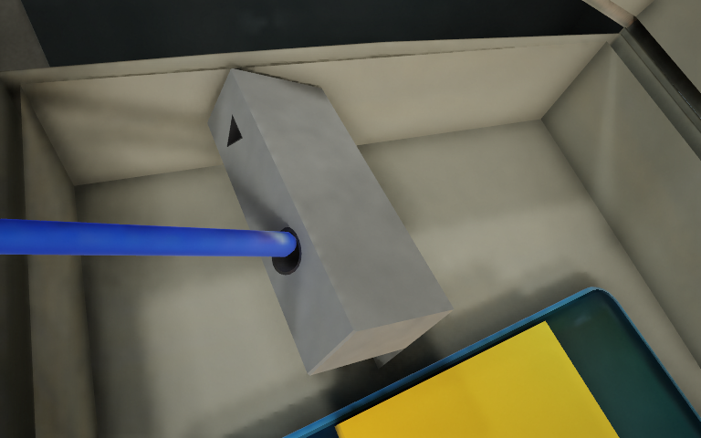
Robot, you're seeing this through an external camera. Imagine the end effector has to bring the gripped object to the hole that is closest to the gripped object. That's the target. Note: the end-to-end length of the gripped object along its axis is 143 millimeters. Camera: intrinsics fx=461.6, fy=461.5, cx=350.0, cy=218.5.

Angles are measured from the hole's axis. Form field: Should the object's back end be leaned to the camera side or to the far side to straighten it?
The back end should be leaned 4° to the camera side.
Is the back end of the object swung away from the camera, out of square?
Yes
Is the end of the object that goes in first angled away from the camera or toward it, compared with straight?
toward
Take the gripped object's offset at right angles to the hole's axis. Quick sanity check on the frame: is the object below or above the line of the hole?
Above
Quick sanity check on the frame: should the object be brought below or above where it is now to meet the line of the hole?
Below
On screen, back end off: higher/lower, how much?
Higher, 4°
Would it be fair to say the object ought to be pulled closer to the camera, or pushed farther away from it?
pushed
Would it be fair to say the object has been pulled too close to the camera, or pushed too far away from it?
pulled
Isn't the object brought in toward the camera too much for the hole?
Yes
